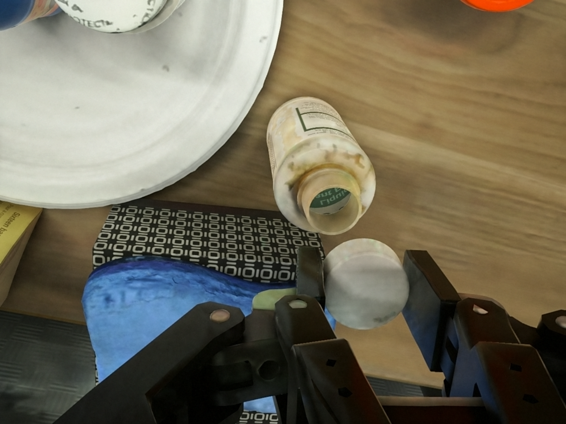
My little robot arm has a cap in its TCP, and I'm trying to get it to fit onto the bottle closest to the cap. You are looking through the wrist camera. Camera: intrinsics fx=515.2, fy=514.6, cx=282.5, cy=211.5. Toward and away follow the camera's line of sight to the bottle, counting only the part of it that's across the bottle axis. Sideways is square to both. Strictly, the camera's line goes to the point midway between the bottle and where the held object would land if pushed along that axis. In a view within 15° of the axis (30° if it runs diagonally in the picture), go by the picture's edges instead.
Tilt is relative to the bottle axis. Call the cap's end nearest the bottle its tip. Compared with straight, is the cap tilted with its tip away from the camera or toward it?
It's tilted with its tip away from the camera.

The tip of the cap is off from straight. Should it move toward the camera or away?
toward

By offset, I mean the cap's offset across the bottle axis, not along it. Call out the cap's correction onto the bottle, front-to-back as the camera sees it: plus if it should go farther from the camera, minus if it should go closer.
-8 mm

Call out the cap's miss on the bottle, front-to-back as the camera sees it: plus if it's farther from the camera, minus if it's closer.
+8 mm
